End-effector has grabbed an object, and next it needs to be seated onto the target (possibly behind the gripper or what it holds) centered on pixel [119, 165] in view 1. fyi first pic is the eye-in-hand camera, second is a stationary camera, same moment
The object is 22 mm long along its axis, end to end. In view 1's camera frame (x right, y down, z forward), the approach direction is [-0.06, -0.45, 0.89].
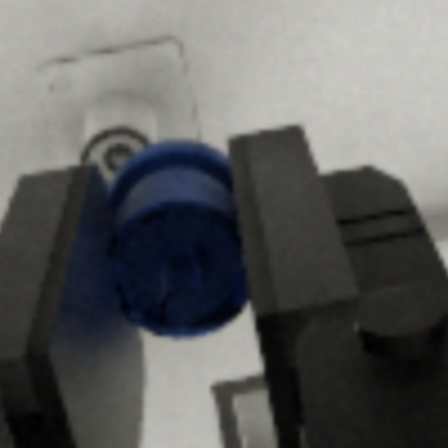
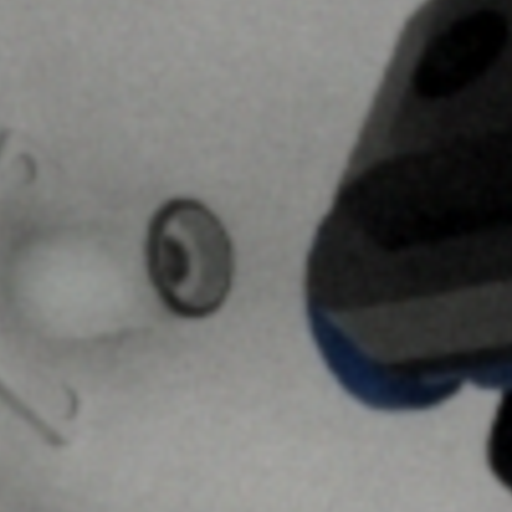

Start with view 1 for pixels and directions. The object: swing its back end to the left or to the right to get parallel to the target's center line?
Right

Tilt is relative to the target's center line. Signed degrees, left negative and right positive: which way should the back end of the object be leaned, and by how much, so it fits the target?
+2°

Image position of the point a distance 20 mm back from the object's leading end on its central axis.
[179, 298]

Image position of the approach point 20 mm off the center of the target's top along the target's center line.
[115, 237]

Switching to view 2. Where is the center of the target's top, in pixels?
[194, 257]

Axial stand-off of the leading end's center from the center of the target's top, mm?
12 mm

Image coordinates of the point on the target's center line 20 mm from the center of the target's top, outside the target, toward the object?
[421, 214]

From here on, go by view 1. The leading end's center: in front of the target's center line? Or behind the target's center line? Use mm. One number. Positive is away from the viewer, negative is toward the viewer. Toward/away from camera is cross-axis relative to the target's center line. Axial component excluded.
0

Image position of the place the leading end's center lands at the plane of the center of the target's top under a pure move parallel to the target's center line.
[176, 165]

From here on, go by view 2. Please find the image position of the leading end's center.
[375, 303]

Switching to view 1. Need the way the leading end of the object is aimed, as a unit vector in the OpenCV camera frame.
[-0.03, -0.46, 0.89]

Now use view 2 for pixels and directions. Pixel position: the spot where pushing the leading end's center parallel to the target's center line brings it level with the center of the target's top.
[240, 324]

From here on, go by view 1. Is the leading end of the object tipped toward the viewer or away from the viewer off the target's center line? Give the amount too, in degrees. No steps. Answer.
Toward, 1°

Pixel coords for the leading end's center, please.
[179, 207]

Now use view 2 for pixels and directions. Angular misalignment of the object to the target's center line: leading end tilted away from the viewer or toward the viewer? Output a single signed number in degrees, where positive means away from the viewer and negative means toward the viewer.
2

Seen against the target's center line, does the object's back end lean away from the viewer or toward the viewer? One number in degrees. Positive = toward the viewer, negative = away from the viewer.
2
